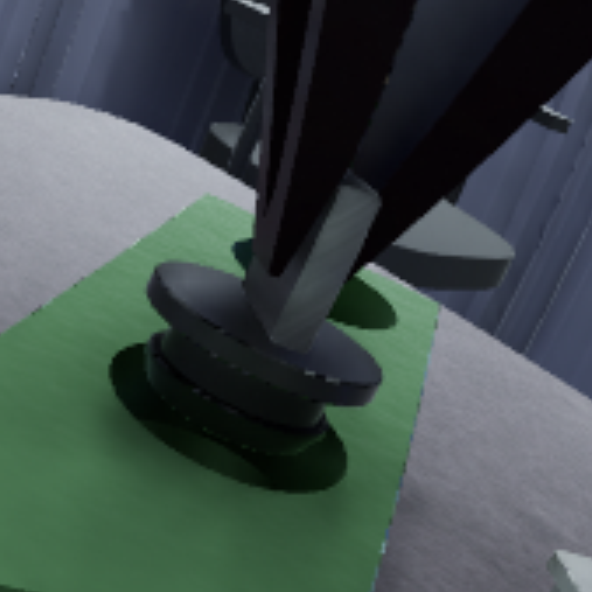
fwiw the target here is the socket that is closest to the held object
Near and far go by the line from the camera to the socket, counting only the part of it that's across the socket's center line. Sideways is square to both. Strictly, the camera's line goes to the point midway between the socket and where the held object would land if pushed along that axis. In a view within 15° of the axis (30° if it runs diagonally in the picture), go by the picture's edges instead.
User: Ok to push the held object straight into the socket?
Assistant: No. Swing the held object's rear end 6.3 degrees toward the camera, pivoting on its leading end. Move the held object 0.8 mm right and 2.4 mm away from the camera. Then slide it straight in.
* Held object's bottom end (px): (225, 408)
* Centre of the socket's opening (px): (230, 412)
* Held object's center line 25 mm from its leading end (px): (320, 217)
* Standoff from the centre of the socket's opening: 1.2 mm
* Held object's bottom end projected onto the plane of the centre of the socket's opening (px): (221, 416)
